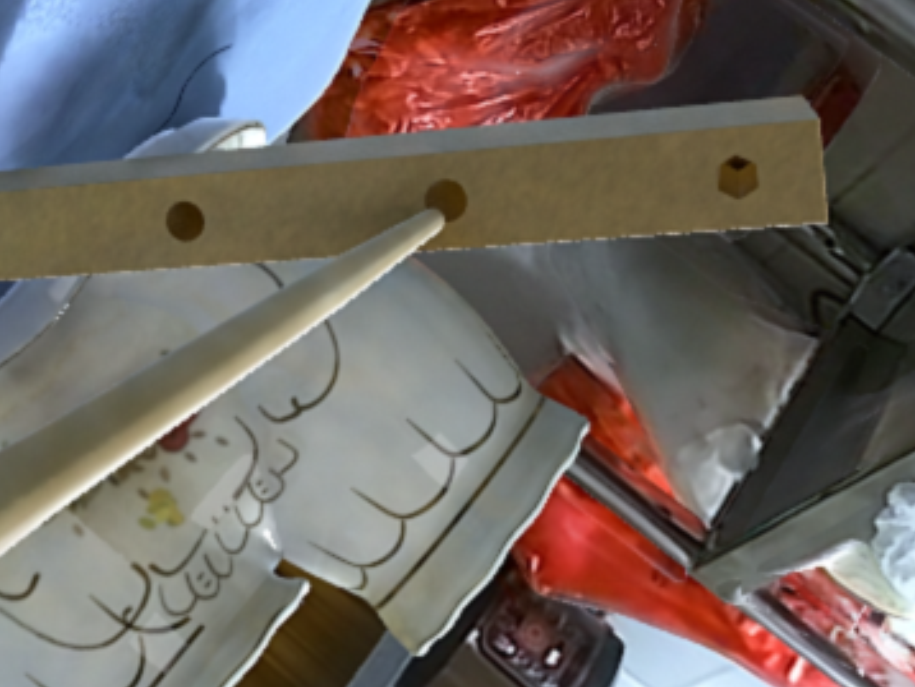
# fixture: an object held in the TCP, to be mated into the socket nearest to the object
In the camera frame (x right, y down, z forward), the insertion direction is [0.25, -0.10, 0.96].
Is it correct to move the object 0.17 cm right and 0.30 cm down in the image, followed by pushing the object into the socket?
No. That move goes the wrong way. Tilt the object's tail end 3.0° right, pivoting on its leading end. Move the object 0.17 cm right and 0.30 cm up in the image. Then slide it straight in.
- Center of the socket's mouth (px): (445, 200)
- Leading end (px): (435, 218)
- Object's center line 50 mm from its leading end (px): (331, 285)
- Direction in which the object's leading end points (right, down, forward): [0.31, -0.13, 0.94]
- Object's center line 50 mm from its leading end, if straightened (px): (350, 277)
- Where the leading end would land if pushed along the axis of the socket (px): (435, 218)
